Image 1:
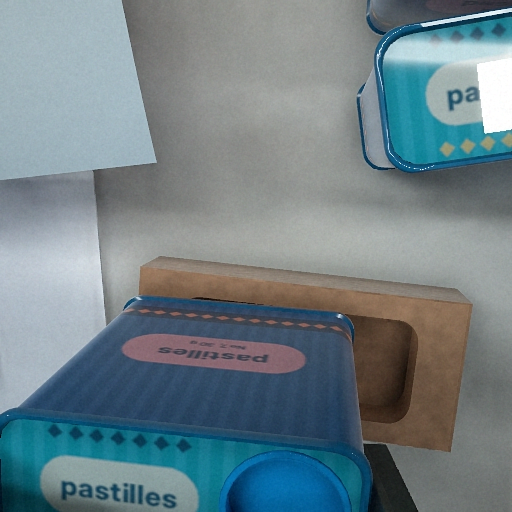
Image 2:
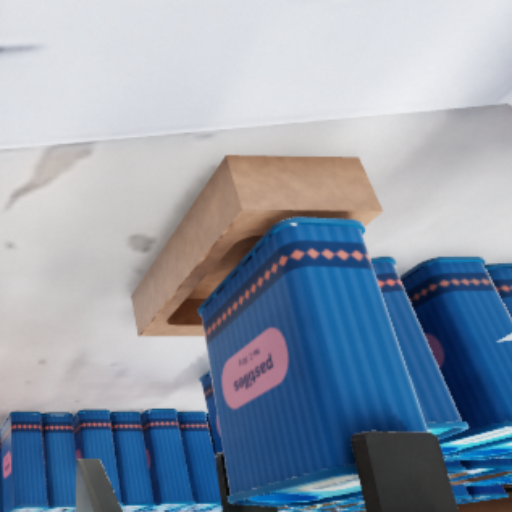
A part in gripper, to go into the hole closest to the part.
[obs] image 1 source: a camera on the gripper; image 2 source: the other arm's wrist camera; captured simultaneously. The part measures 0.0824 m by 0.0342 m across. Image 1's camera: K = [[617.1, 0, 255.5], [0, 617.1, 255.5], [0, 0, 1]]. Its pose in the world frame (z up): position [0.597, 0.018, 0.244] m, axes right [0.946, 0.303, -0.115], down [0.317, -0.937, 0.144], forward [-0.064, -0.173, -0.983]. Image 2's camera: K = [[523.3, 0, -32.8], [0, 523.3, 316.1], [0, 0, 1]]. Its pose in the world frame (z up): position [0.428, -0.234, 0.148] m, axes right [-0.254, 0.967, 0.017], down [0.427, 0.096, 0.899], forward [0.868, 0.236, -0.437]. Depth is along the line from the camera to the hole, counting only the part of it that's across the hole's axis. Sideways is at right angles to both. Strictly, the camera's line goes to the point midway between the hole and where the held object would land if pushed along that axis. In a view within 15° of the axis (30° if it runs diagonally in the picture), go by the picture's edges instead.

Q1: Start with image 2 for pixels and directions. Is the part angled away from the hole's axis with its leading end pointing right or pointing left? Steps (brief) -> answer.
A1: Leading end at [268, 273]
50 mm back along its center line: [293, 381]
If it were straight, that would be at [301, 381]
The difference has a component of 8.3 px left
At about 2.89 px/mm, that's 8.3 / 2.89 = 2.9 mm
Its back end leans asin(2.9 / 50) = 3° that way, so its leading end points right
Final answer: right
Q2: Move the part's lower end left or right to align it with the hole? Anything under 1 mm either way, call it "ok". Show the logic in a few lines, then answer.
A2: Leading end at [268, 273], hole at [235, 287]
Gap along the axis ≈ 4.5 mm
Pushed straight in, it lands at [265, 264]
Its miss has a component of 35.4 px right
Scale that way ≈ 2.45 px/mm
Offset = 35.4 / 2.45 = 14.4 mm
Final answer: left
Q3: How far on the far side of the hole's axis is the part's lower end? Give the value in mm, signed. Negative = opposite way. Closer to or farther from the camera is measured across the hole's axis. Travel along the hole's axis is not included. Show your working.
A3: Image 2: leading end at [268, 273], hole at [235, 287]
Image 1: leading end at [235, 347], hole at [292, 360]
Let g be the gap along the axis, d the offset away from image 2's camera, and s the offset to the right in image 2
s ≈ 14.4 mm
In image 2 it looks -2.5 mm out along the axis: 0.9 g + 0.43 d - 0.01 s = -2.5
In image 1 it looks -20.7 mm across the axis (right is positive): 0.78 d - 0.62 s = -20.7
Solving: g = 4.6 mm, d = -15.1 mm
Final answer: -15.1
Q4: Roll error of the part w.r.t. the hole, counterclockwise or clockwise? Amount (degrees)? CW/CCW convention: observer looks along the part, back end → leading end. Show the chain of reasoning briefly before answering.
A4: Across its leading end, its midline runs from [229, 271] to [307, 275]
Matched to the hole, that would run from [230, 271] to [306, 276]
So it's rolled about 2° counterclockwise
Final answer: 2° counterclockwise
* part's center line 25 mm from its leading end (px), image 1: [224, 375]
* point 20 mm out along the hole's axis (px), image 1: [289, 378]
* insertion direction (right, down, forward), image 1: [0.11, -0.14, 0.98]
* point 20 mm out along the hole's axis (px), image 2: [245, 325]
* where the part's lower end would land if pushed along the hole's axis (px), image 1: [237, 344]
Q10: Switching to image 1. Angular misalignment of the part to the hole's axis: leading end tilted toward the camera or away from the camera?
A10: toward
